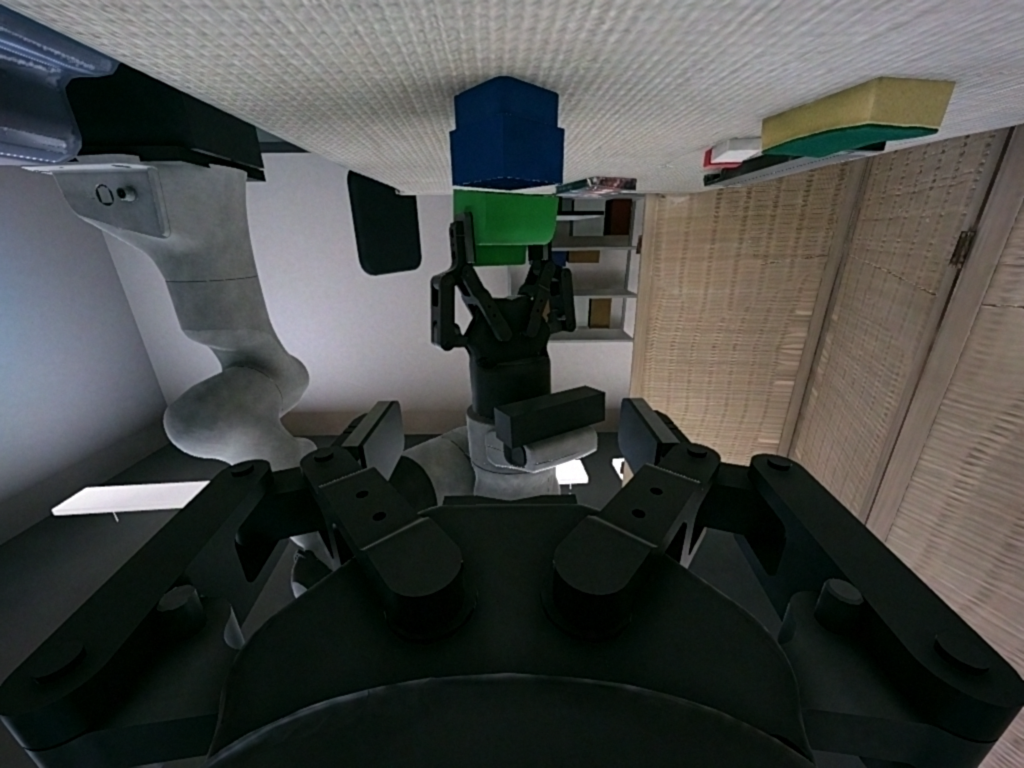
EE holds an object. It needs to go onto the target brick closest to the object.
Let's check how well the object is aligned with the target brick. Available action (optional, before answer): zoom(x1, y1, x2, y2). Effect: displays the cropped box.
zoom(400, 140, 590, 330)
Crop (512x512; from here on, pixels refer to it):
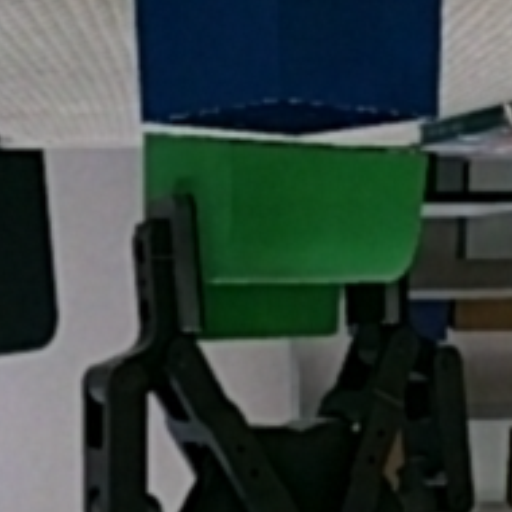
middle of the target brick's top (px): (288,120)
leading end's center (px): (281,142)
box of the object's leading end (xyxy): [142, 131, 429, 153]
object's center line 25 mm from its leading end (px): (277,233)
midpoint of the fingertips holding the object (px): (274,205)
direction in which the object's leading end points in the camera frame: [0.06, -0.88, -0.46]
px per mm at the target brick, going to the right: 3.4
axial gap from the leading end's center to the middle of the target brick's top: 5.8 mm
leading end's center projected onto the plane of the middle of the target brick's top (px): (281,120)

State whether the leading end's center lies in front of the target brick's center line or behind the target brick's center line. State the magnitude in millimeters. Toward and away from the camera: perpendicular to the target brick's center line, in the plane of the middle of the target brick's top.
Hard to tell from this view: probably between 6.0 mm in front and 20.0 mm behind. A closer look or another angle would help.

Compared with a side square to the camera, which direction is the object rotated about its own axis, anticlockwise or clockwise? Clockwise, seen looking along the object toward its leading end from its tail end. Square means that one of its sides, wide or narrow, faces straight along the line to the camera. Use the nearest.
clockwise

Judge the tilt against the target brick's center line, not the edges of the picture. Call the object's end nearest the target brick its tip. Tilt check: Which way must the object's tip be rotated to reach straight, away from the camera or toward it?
The tip must be rotated 6.5° away from the camera.

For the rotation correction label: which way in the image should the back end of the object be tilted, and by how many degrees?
Right, 4.3°

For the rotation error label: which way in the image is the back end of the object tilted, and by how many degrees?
Left, 4.3°

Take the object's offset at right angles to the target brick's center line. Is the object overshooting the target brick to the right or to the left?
left

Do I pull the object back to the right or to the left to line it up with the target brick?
right

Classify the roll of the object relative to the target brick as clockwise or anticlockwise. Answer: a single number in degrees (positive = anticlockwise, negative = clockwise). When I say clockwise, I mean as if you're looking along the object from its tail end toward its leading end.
12.9
